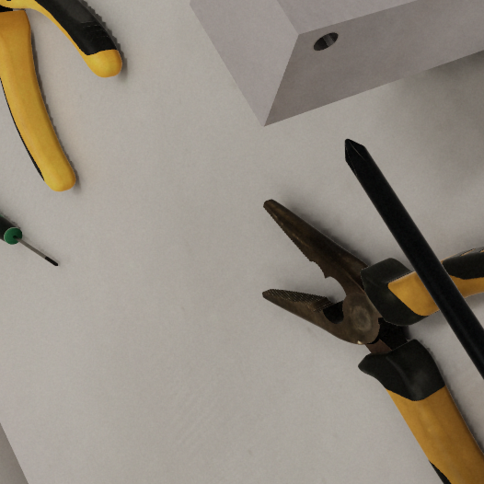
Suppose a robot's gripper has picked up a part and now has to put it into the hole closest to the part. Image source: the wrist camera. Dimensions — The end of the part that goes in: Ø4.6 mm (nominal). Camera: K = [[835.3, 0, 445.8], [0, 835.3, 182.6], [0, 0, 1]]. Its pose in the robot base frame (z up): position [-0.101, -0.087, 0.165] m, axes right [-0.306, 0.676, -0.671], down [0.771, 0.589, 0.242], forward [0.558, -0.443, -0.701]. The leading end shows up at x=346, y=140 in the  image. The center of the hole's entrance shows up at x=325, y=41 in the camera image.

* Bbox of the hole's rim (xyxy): [313, 32, 338, 50]
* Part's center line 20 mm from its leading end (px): x=396, y=217
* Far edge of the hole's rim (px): x=328, y=47
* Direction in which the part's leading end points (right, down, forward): [-0.50, -0.73, 0.46]
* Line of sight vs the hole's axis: 64.8°
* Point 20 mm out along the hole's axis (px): x=379, y=125
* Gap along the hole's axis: 17 mm
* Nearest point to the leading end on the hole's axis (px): x=371, y=113
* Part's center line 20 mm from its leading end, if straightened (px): x=400, y=226
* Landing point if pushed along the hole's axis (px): x=303, y=69

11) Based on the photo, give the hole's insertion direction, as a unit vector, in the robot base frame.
[-0.35, -0.94, 0.00]

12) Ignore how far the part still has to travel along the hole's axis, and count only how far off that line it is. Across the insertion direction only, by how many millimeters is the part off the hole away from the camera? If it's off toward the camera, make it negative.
+5 mm

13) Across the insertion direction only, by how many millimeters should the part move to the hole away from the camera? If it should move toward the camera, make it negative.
-5 mm

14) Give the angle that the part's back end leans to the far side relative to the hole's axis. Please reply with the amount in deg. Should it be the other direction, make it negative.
-15.0

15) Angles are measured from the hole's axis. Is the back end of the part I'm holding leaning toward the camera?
Yes.

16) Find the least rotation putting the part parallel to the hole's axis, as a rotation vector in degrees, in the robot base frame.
[-9, 3, -12]
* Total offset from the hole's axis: 9 mm
